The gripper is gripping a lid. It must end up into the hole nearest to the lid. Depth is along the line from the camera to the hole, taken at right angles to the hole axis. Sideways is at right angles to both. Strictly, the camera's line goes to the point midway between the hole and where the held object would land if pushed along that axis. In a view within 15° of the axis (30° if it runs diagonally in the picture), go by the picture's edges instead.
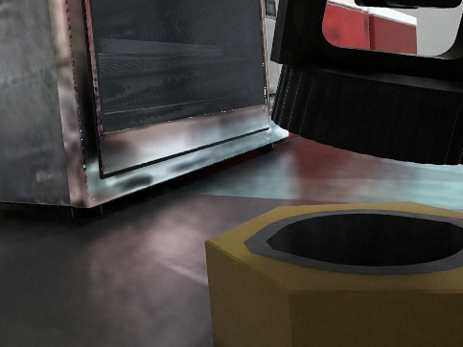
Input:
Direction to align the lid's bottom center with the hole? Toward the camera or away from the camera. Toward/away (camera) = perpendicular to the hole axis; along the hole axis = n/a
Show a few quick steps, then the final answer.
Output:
Bottom at (366, 134), hole at (363, 235)
Gap along the axis ≈ 43.7 mm
Pushed straight in, it lands at (372, 251)
Its miss has a component of 16.2 px toward the camera
Scale that way ≈ 0.8 px/mm
Offset = 16.2 / 0.8 = 20.2 mm
Answer: away
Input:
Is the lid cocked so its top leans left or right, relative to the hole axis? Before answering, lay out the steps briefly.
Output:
Bottom at (366, 134)
30 mm back along its center line: (386, 49)
If it were straight, that would be at (362, 49)
The difference has a component of 24.2 px right
At about 3.16 px/mm, that's 24.2 / 3.16 = 7.7 mm
Its top leans asin(7.7 / 30) = 15° that way, so its bottom points left
Answer: right
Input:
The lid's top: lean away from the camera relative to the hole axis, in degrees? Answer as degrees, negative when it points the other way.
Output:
-5
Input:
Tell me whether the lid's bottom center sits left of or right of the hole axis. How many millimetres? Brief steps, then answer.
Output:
Bottom at (366, 134), hole at (363, 235)
Gap along the axis ≈ 43.7 mm
Pushed straight in, it lands at (372, 251)
Its miss has a component of 7.8 px right
Scale that way ≈ 2.8 px/mm
Offset = 7.8 / 2.8 = 2.8 mm
Answer: 2.8 mm right
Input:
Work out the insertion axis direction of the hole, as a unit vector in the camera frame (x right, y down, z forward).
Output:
[0.09, 0.99, 0.10]
